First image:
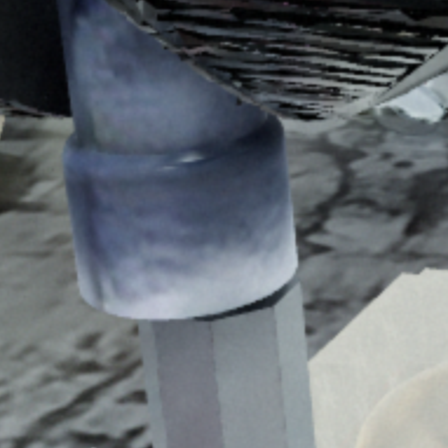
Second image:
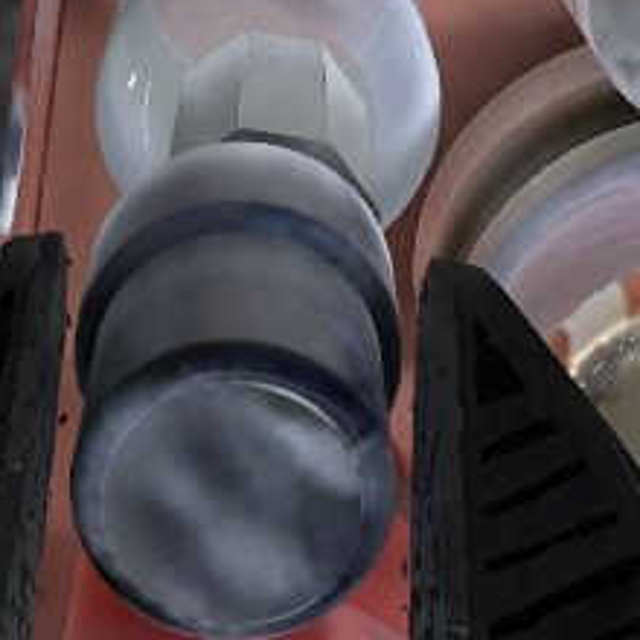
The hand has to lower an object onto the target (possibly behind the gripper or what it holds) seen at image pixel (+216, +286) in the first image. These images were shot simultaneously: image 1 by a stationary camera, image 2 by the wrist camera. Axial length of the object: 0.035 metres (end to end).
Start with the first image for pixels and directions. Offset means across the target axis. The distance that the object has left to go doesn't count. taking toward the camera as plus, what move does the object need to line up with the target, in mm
-2.0 mm

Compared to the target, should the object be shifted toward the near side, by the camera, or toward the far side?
Toward the far side, 2.0 mm.

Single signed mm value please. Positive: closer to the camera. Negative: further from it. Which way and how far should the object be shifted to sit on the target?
-2.0

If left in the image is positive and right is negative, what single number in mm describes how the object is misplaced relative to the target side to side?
+2.5 mm

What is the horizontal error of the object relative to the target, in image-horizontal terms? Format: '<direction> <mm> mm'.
left 2.5 mm

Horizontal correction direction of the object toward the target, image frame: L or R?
R
